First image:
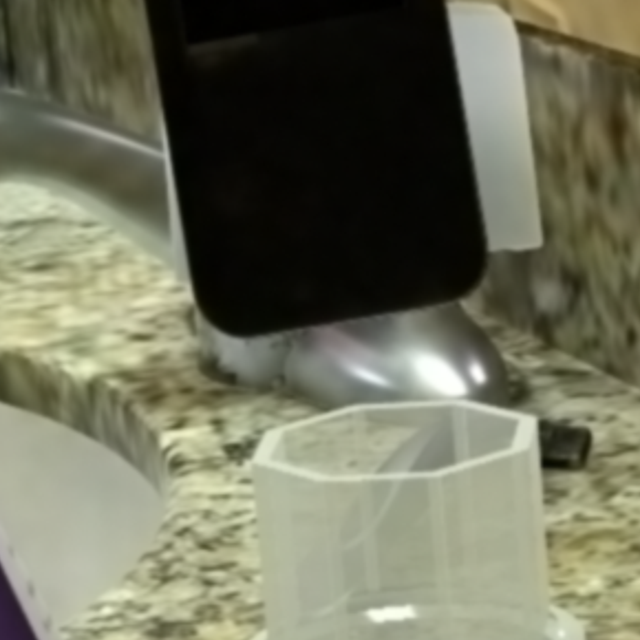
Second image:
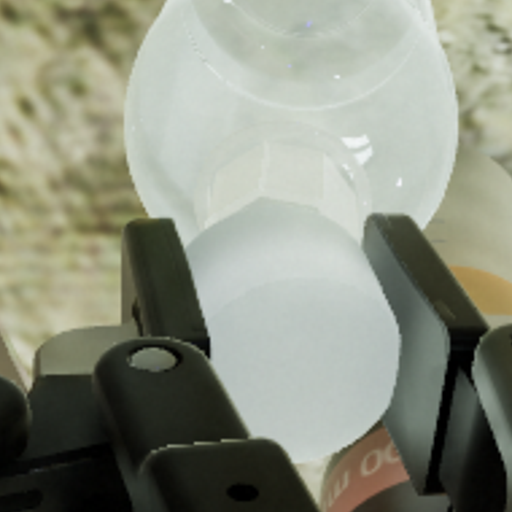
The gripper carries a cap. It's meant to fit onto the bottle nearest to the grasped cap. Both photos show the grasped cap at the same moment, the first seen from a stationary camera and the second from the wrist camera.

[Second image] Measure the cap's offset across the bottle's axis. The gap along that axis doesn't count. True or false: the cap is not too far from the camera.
True

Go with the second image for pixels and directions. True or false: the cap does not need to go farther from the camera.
False

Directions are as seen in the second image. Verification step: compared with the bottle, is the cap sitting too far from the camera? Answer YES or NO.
NO

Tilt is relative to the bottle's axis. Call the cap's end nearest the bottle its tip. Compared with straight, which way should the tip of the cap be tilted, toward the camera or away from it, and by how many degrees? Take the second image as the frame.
Toward the camera, 2°

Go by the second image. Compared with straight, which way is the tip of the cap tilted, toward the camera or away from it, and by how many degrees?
Away from the camera, 2°

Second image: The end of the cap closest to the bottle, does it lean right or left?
It leans left.

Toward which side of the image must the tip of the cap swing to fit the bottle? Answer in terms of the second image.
Right

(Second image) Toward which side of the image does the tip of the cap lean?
Left
